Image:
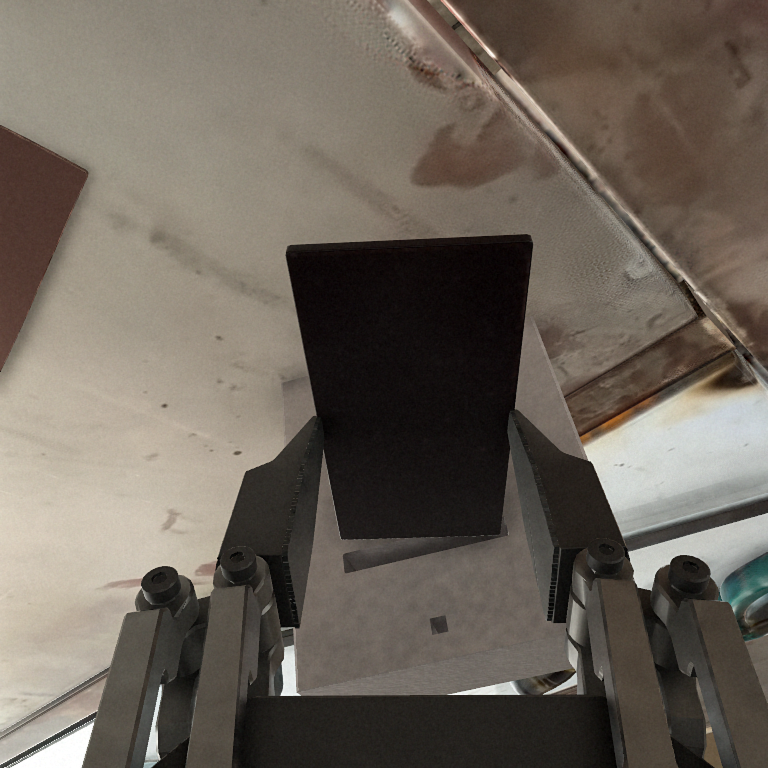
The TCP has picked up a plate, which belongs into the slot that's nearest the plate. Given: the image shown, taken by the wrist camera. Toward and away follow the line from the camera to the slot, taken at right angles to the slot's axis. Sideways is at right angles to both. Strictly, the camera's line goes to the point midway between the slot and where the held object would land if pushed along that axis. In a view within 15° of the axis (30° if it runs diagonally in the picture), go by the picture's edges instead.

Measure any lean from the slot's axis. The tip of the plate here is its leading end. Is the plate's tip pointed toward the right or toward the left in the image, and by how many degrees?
Toward the left, 13°
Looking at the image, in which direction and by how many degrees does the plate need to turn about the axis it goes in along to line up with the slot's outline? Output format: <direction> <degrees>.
counterclockwise 7
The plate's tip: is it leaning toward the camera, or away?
toward
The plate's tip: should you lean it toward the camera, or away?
away
